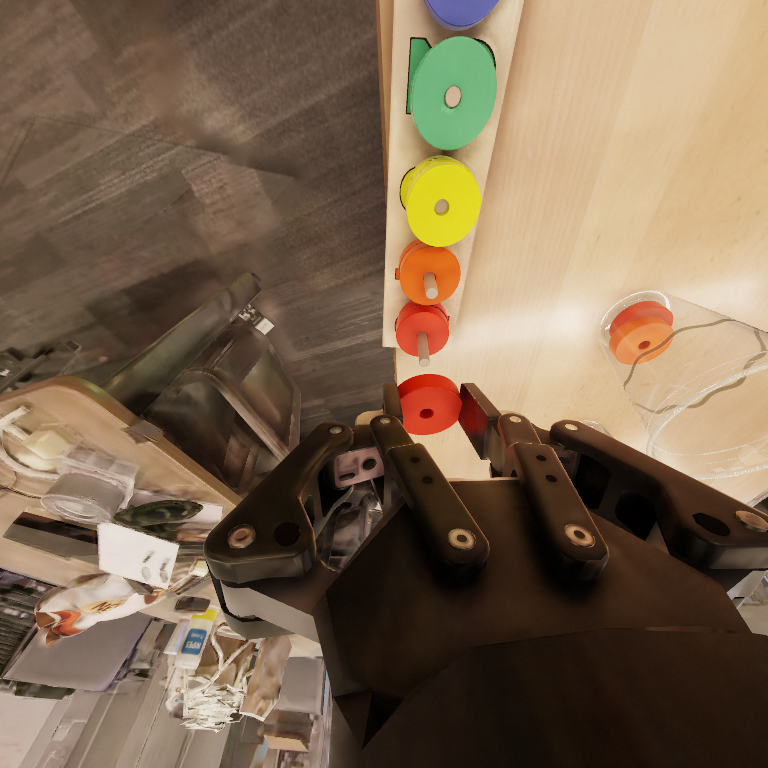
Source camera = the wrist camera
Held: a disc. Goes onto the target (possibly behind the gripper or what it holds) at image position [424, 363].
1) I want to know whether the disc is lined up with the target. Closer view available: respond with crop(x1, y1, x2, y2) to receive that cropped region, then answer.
crop(380, 350, 490, 460)
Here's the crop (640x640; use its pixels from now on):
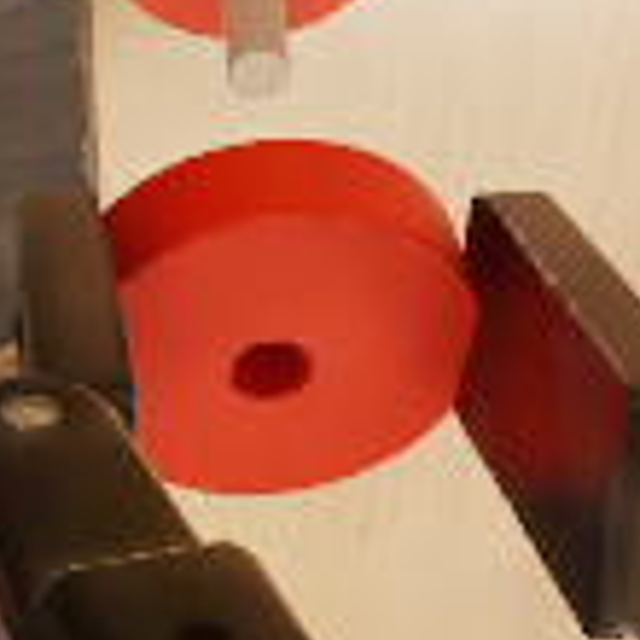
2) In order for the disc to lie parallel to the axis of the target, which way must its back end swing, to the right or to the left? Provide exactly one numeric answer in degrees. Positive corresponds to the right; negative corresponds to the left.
-5
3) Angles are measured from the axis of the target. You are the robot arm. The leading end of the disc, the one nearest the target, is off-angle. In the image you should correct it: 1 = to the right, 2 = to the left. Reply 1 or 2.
1
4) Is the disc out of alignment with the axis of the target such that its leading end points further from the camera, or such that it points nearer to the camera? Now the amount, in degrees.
2° nearer
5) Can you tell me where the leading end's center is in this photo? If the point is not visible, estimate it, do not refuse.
(260, 286)
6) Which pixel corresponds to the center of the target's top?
(259, 77)
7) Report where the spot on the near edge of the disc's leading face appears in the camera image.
(244, 138)
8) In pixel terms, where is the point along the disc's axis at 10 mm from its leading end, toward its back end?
(278, 365)
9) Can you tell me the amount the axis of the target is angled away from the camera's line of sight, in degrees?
38
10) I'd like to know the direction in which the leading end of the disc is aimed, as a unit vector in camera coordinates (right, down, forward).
[-0.06, -0.67, 0.74]
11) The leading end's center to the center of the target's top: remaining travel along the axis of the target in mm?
32.8 mm
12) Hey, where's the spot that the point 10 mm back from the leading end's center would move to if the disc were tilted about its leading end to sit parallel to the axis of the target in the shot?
(268, 364)
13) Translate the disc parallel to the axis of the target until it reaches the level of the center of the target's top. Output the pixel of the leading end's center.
(239, 73)
